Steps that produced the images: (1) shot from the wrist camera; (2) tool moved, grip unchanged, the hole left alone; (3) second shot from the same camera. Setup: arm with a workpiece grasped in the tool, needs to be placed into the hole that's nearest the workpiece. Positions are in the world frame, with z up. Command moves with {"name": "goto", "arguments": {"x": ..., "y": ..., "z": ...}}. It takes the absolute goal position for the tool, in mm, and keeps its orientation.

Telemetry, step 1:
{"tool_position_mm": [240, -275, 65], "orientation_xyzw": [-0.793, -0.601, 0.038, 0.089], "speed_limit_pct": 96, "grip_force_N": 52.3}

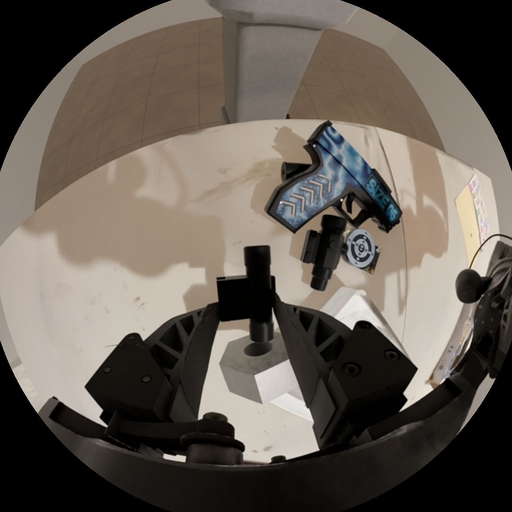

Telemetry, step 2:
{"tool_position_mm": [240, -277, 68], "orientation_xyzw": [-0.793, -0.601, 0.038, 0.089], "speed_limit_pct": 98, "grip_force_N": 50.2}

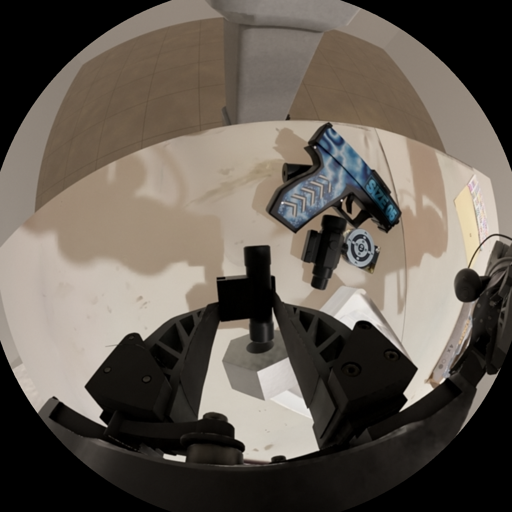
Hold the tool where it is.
{"name": "goto", "arguments": {"x": 240, "y": -277, "z": 68}}

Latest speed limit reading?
98%

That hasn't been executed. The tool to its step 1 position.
{"name": "goto", "arguments": {"x": 240, "y": -275, "z": 65}}
